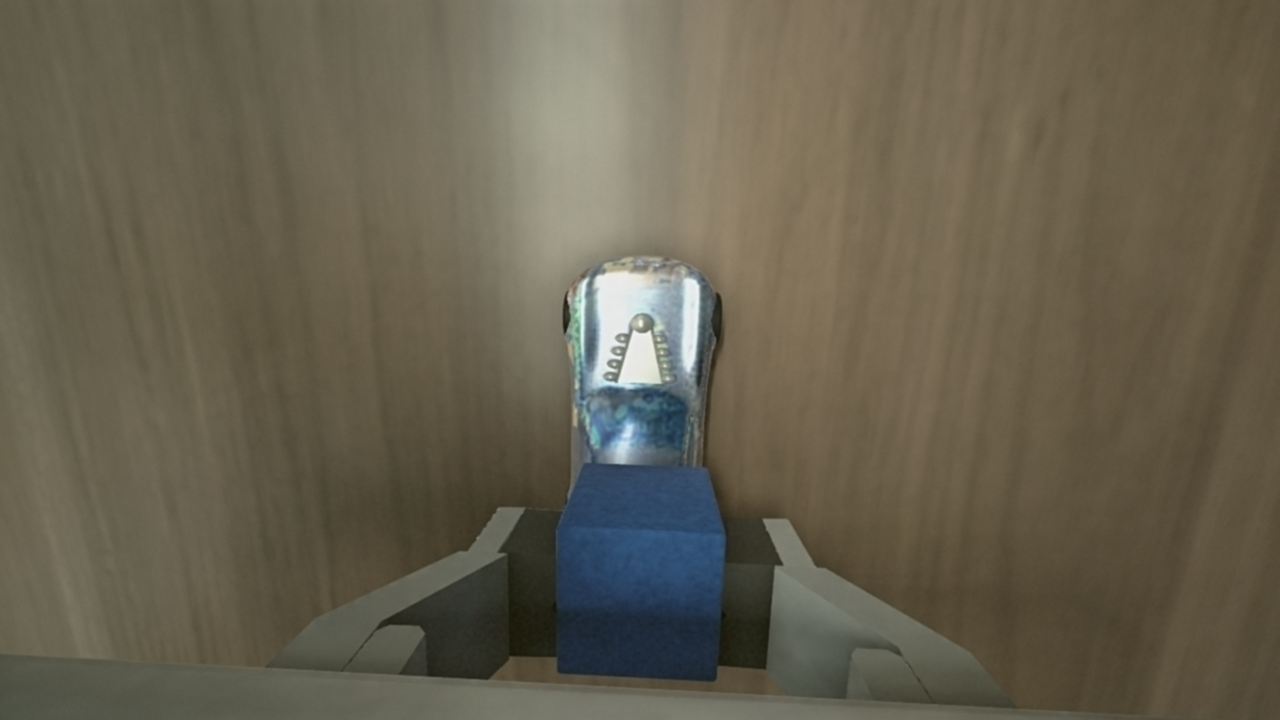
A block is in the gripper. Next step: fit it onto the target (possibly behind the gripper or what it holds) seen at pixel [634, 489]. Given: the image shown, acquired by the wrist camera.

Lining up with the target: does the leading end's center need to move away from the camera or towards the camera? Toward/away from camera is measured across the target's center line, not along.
Towards

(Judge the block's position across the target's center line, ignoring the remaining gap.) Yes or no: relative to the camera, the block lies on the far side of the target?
Yes

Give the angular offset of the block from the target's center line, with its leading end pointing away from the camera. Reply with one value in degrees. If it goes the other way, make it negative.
2

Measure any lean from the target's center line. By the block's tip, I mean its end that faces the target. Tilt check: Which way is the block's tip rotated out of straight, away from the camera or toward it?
The tip is rotated 2° away from the camera.

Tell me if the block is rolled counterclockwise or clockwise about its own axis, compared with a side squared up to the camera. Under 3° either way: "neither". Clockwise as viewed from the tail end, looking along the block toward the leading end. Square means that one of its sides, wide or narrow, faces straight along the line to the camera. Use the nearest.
neither

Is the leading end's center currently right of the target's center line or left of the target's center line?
Right

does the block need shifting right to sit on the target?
no

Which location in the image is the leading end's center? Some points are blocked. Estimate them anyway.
[642, 522]

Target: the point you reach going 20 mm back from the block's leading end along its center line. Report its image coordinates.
[639, 586]

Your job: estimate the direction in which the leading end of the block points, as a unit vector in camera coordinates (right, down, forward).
[0.03, -0.17, 0.98]

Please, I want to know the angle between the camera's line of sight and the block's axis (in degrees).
29°

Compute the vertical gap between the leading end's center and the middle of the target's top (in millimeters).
1.8 mm

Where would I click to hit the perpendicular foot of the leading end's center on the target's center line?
[634, 493]
